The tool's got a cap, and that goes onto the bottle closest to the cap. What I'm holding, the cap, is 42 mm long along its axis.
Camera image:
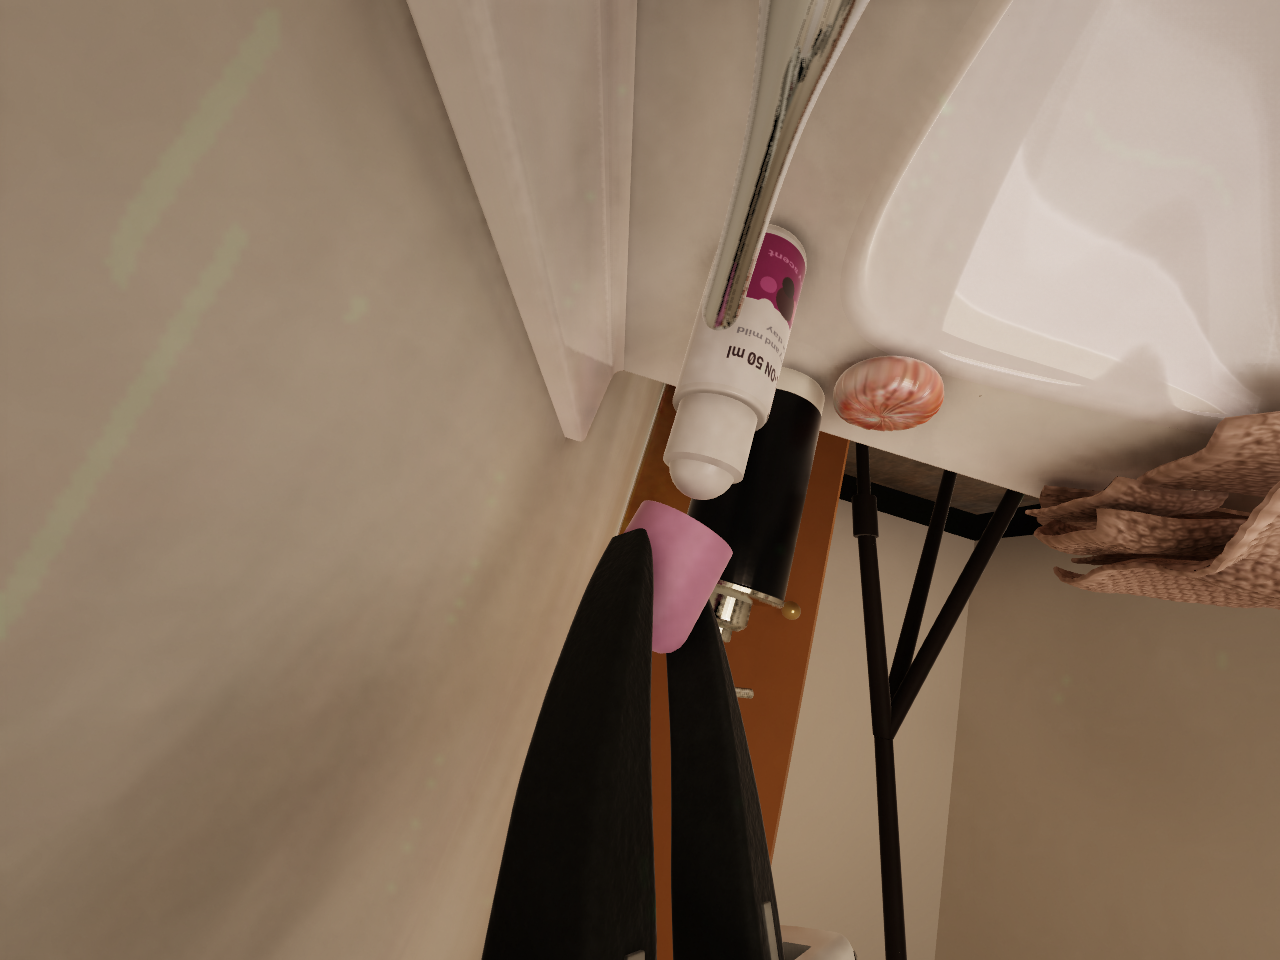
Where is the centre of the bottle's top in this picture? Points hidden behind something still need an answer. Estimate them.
(694, 497)
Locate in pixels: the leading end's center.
(686, 528)
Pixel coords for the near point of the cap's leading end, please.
(690, 516)
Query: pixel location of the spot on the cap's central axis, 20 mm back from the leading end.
(658, 577)
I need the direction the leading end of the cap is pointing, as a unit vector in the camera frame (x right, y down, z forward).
[0.51, -0.82, 0.26]
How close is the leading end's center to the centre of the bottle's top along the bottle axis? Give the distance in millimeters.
11.7 mm
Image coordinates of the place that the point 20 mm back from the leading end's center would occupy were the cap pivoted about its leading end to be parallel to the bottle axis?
(670, 583)
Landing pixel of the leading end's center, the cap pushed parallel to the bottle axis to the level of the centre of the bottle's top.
(694, 497)
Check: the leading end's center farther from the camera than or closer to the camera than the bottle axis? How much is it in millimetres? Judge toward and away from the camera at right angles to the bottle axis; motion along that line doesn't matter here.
Farther, 0.5 mm
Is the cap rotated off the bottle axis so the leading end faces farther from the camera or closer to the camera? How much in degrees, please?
Farther, 4°
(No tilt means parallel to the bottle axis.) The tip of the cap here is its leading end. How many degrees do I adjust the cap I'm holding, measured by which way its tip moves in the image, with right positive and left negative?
-14°
